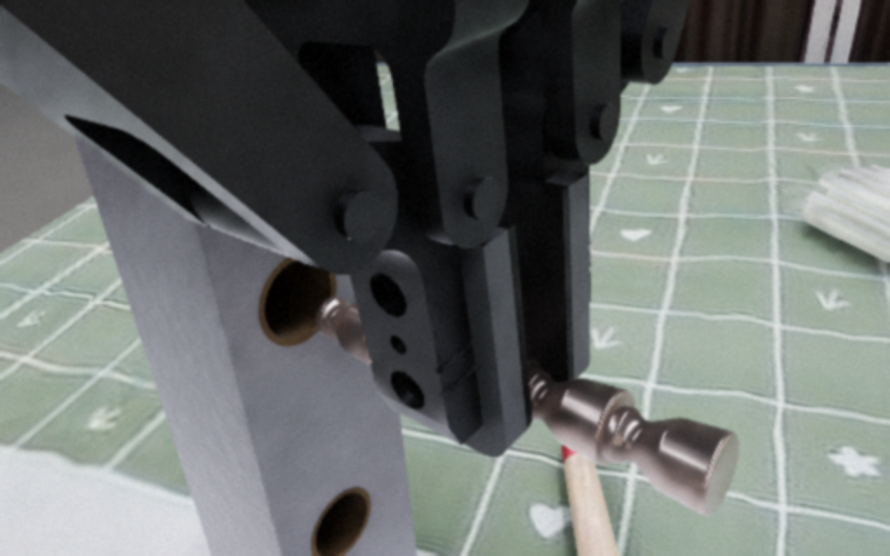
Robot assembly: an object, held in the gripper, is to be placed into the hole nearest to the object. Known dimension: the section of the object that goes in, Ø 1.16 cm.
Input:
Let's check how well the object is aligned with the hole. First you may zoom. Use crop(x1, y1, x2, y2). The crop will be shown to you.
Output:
crop(230, 180, 420, 370)
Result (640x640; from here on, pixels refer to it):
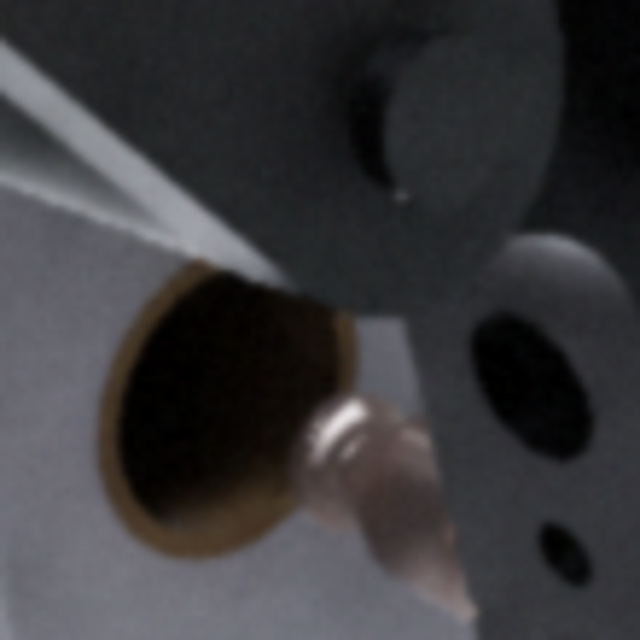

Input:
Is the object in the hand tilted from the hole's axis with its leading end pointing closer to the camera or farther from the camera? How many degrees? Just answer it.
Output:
3° farther

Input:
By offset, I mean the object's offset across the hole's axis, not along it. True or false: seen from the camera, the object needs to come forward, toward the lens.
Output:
True

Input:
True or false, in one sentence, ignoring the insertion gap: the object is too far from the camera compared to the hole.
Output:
True, it is too far from the camera.

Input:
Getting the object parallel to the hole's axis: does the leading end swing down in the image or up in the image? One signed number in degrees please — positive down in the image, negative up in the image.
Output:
-2

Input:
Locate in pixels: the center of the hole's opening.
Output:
[233, 401]

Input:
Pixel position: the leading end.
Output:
[336, 456]

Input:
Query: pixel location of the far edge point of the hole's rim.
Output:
[323, 441]

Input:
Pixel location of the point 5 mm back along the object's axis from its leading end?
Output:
[392, 478]

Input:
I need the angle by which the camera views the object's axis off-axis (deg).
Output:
44

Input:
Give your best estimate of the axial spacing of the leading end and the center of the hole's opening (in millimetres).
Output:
5.5

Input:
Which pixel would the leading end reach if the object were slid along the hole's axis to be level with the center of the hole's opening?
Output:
[276, 428]
